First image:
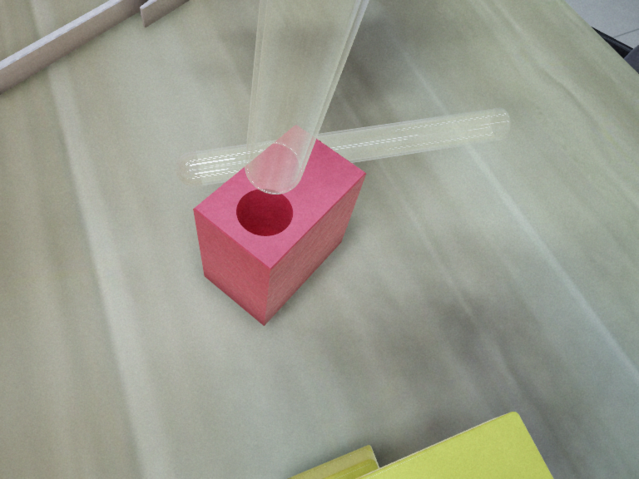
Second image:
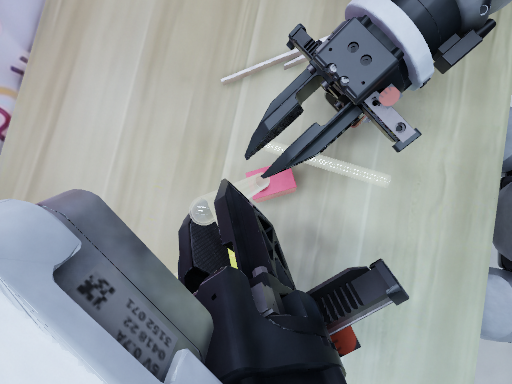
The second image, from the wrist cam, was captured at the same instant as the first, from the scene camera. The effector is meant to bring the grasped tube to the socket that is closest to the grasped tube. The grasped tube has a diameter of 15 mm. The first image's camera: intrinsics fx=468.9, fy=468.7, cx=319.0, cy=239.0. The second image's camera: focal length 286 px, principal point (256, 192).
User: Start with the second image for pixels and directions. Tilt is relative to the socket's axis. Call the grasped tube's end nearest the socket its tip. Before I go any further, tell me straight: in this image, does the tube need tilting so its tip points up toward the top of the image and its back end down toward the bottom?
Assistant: No

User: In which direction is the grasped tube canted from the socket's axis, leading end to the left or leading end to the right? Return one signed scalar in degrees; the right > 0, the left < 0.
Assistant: 7

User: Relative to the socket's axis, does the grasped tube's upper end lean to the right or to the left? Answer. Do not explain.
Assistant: Left

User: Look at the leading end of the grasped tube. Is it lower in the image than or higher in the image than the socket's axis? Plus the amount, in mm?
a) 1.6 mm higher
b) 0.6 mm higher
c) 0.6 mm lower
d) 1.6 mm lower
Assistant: b

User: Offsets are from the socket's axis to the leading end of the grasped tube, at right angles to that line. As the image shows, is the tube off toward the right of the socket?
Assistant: Yes
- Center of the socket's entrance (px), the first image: (264, 211)
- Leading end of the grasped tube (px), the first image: (274, 167)
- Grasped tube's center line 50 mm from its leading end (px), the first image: (303, 42)
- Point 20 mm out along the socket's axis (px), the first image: (268, 168)
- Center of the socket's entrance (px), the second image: (261, 183)
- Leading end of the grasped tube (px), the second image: (262, 180)
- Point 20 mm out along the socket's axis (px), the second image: (259, 180)
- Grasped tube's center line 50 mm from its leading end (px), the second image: (250, 186)
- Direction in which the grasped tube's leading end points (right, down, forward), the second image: [0.21, -0.14, 0.97]
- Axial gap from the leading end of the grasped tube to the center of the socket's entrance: 18.2 mm
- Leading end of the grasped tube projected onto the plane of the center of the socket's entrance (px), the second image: (263, 183)
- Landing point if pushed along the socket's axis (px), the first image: (270, 206)

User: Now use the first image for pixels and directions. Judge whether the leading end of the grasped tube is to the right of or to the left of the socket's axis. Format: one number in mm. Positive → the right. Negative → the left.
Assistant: 1.5

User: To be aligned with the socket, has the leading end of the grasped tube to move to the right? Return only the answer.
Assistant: No
